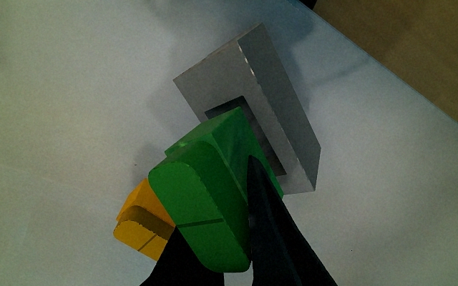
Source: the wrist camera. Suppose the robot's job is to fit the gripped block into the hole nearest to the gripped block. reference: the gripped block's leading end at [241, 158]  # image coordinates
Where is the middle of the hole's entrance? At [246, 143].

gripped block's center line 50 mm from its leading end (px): [205, 212]
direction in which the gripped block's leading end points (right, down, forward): [0.37, -0.43, 0.82]
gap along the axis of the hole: 14.9 mm
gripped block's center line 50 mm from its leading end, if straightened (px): [207, 223]
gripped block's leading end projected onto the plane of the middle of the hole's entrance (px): [249, 145]

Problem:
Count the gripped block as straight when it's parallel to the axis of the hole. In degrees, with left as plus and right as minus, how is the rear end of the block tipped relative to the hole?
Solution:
+3°

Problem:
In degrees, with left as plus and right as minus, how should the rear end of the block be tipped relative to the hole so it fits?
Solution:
-3°

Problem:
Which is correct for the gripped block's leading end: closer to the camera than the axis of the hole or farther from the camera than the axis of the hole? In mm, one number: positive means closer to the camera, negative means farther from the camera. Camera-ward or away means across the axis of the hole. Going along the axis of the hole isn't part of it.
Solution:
-0.1

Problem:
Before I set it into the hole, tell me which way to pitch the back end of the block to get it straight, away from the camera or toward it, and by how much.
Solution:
Away from the camera by 8°

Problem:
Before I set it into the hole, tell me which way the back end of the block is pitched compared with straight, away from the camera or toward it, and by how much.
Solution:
Toward the camera by 8°

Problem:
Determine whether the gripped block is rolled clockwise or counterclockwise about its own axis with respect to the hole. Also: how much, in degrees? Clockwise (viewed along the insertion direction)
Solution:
0°

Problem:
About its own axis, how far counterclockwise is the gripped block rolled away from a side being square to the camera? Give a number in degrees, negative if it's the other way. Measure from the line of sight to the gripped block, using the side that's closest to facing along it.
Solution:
-34
